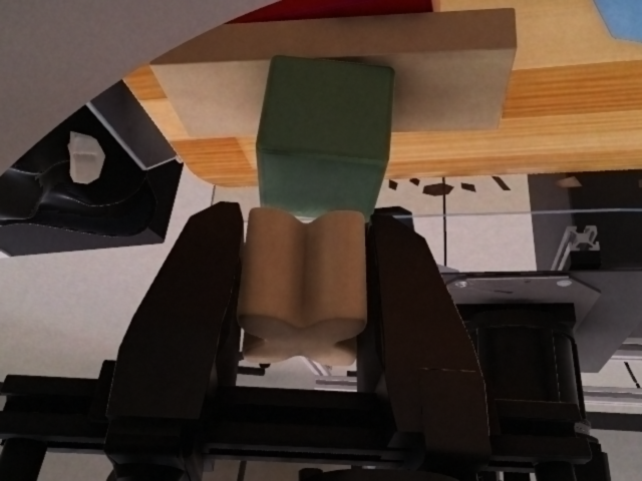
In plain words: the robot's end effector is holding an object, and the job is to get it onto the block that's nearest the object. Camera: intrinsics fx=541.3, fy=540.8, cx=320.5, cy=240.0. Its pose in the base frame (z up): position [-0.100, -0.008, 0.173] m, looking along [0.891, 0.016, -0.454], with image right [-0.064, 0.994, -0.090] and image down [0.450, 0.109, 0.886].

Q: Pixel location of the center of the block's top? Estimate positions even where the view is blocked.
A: (317, 191)
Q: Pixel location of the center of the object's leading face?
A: (305, 239)
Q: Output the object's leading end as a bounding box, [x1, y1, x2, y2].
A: [248, 202, 366, 270]
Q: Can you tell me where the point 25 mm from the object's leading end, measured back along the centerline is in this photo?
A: (300, 343)
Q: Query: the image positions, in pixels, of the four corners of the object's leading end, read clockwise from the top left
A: (248, 202), (366, 209), (353, 270), (253, 265)
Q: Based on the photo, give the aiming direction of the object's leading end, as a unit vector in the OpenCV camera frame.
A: [0.02, -0.83, 0.56]
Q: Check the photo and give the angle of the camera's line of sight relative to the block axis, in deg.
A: 58°
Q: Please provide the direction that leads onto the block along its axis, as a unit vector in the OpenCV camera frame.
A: [0.09, -0.89, 0.45]
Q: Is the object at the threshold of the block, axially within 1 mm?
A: no
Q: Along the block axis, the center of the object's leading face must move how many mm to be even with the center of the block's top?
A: 13.2 mm
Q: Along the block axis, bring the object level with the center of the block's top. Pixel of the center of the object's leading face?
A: (311, 190)
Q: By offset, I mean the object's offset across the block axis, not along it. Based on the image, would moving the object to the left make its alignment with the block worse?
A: Yes
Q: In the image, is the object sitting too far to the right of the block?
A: No
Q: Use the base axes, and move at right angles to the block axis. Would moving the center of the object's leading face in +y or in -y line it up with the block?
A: +y
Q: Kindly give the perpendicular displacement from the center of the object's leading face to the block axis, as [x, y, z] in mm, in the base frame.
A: [0.2, 1.6, 0.0]
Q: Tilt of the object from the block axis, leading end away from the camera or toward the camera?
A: away
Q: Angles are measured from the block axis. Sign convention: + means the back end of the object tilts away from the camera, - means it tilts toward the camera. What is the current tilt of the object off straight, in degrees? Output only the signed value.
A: -7
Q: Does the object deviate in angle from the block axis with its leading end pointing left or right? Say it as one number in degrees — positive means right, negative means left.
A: -3
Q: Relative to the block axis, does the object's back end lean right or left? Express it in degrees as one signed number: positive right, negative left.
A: 3
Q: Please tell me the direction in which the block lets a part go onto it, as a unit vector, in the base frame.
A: [0.00, 0.00, -1.00]
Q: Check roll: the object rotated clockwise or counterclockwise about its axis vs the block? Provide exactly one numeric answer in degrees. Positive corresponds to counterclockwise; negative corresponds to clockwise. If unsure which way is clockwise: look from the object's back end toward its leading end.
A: 1
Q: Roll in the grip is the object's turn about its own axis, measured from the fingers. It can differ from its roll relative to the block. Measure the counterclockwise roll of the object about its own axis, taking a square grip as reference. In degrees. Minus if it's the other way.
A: 2
